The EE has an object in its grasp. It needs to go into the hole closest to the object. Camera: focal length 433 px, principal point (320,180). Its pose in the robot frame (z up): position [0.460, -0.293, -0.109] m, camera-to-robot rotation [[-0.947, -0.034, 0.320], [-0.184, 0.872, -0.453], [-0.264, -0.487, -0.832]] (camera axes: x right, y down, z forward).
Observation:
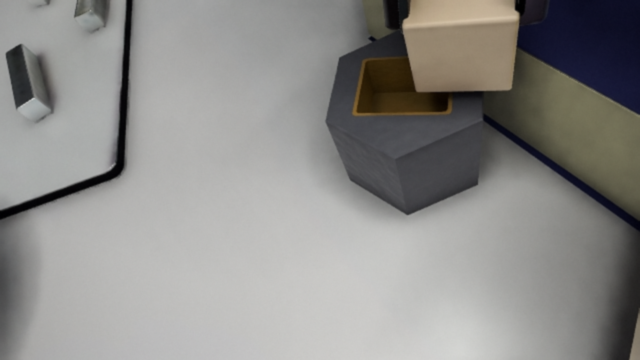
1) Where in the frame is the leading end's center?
(463,62)
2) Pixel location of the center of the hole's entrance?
(403,84)
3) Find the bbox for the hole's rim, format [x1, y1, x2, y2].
[355, 55, 451, 113]
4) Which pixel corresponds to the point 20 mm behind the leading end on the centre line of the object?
(464,14)
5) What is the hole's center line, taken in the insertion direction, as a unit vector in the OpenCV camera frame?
[0.26, 0.49, 0.83]
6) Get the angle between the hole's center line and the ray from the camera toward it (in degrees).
42°
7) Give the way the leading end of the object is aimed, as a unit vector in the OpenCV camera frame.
[0.28, 0.40, 0.87]
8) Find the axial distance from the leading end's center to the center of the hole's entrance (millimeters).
5.9 mm
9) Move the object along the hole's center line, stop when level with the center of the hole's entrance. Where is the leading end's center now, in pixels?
(463,76)
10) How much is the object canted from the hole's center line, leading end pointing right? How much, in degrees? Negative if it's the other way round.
+1
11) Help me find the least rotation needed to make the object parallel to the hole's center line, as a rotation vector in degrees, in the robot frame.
[6, 0, 0]
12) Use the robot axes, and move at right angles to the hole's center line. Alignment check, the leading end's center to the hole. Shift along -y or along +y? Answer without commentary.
+y
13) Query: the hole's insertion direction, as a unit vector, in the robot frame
[0.00, 0.00, -1.00]
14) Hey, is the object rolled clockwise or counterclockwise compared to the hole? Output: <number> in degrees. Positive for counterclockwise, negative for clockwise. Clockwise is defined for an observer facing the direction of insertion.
0
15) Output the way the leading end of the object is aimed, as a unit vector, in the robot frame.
[0.00, -0.10, -1.00]
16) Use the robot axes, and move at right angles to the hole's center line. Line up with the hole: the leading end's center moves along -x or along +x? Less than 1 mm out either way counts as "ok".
+x
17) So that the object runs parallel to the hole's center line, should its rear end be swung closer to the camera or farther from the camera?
farther
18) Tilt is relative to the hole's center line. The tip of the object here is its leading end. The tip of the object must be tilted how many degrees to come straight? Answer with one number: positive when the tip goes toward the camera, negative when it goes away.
+6°
